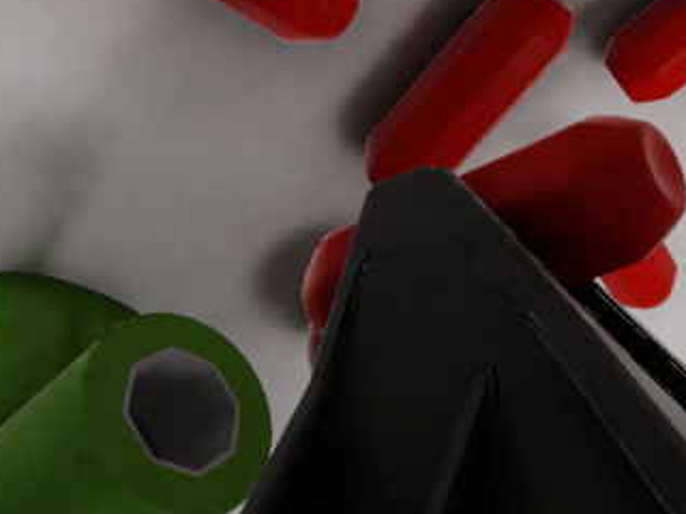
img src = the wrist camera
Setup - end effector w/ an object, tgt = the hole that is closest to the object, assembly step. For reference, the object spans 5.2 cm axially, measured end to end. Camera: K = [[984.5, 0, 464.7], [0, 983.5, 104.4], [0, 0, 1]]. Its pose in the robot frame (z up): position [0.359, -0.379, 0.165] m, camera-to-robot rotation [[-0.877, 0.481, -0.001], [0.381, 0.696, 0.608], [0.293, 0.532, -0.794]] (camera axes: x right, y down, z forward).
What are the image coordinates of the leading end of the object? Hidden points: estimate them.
(330, 302)

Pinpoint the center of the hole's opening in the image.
(184, 409)

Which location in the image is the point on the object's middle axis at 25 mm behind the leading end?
(474, 244)

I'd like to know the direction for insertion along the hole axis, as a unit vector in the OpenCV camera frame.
[-0.69, 0.57, 0.45]

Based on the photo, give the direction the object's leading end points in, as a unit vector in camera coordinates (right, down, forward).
[-0.79, 0.39, 0.48]

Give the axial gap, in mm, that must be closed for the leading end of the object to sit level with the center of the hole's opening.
35 mm

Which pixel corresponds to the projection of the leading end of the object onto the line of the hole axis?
(327, 299)

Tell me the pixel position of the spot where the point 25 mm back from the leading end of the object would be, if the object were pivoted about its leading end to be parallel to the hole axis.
(455, 207)

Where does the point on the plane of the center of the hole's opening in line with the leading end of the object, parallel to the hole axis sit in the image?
(187, 411)

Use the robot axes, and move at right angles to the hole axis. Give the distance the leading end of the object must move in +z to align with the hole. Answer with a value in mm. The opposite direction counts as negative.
0

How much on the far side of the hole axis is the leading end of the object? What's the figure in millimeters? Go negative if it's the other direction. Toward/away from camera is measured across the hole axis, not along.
0

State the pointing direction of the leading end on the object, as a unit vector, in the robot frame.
[0.88, 0.26, -0.40]

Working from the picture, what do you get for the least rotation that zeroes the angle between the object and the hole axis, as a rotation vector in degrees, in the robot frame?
[6, -8, 7]

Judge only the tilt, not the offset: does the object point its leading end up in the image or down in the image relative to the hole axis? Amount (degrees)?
12° up

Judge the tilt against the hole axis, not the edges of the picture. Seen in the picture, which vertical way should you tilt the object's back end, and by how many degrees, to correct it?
Up, 12°

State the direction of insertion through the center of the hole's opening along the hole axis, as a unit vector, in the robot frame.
[0.88, 0.41, -0.26]
